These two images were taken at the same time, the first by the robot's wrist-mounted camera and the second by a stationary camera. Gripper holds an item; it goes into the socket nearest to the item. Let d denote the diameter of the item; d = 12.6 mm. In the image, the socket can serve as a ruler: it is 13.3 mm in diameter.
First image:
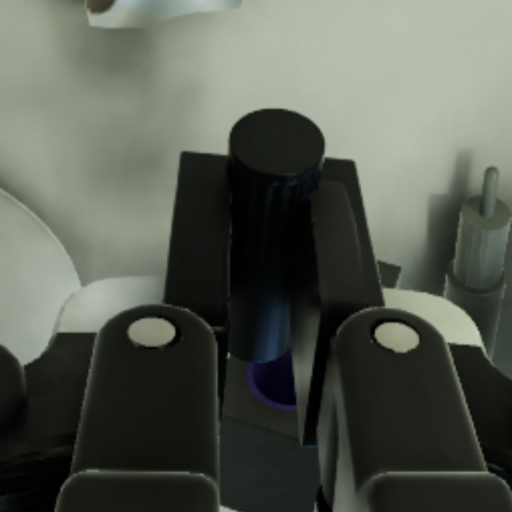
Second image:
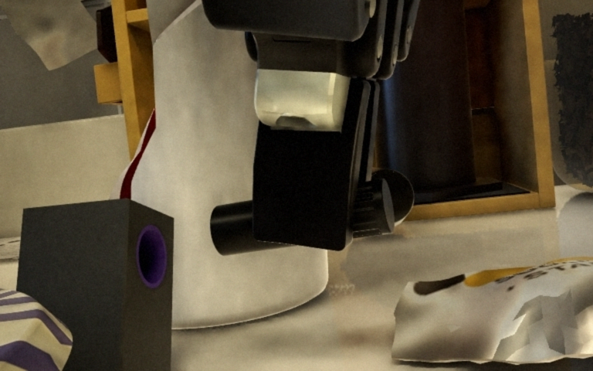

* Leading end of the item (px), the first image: [255, 329]
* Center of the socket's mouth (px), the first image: [290, 372]
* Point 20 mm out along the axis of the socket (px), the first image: [295, 295]
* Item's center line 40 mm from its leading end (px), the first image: [276, 150]
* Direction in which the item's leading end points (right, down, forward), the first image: [-0.11, 0.73, 0.68]
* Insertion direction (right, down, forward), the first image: [-0.05, 0.78, 0.63]
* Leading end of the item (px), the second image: [221, 230]
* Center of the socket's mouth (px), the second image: [152, 256]
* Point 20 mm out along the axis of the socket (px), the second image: [228, 250]
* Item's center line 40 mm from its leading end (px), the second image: [379, 206]
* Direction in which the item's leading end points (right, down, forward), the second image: [-0.94, 0.16, 0.30]
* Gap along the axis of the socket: 16 mm
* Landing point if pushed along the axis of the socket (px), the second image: [161, 235]
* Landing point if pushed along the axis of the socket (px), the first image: [254, 391]
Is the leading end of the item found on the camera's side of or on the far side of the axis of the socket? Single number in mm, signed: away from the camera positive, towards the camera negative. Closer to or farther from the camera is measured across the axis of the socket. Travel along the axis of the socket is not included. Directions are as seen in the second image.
5
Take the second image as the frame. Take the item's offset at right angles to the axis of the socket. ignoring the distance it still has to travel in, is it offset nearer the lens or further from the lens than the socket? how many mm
further from the lens, 5 mm
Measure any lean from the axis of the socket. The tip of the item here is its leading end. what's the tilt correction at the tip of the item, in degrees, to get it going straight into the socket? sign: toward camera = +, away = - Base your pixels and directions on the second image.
+4°
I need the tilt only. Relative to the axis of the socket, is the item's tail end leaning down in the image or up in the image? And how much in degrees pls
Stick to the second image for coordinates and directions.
Up, 3°
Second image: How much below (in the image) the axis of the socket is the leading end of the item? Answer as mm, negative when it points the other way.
-5
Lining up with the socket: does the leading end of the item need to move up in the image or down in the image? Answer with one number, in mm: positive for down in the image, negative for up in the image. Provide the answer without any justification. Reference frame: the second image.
5
